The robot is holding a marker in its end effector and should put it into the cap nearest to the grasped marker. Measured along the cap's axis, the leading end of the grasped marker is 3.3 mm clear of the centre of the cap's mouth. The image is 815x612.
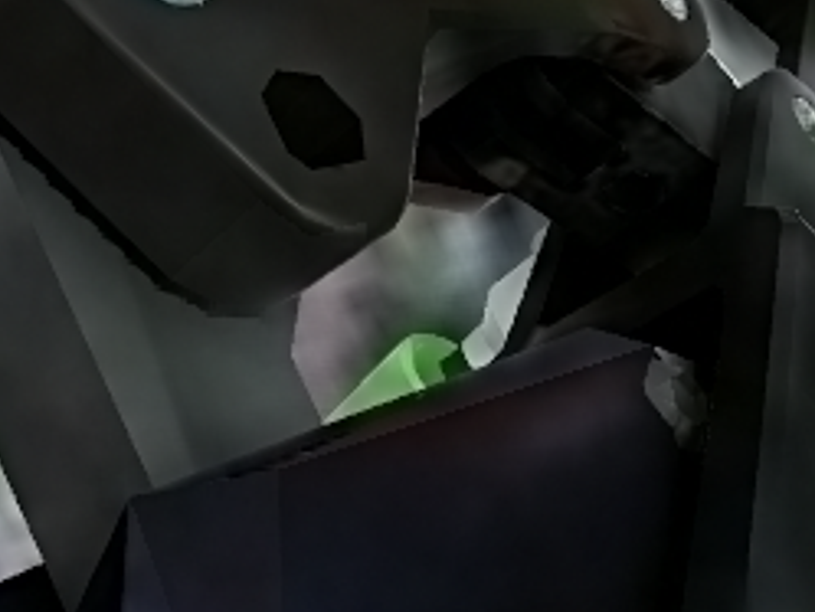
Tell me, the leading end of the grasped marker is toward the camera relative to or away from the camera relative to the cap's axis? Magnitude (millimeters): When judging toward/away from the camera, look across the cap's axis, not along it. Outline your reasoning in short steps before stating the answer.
Leading end at (451, 375), cap at (453, 379)
Gap along the axis ≈ 3.3 mm
Pushed straight in, it lands at (436, 390)
Its miss has a component of 19.5 px toward the camera
Scale that way ≈ 3.86 px/mm
Offset = 19.5 / 3.86 = 5.1 mm
=> Toward, 5.1 mm
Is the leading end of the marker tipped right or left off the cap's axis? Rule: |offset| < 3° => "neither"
Left
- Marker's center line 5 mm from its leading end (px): (478, 355)
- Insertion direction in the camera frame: [-0.67, 0.67, 0.32]
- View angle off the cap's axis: 60°
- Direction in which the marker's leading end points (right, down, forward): [-0.78, 0.56, 0.29]
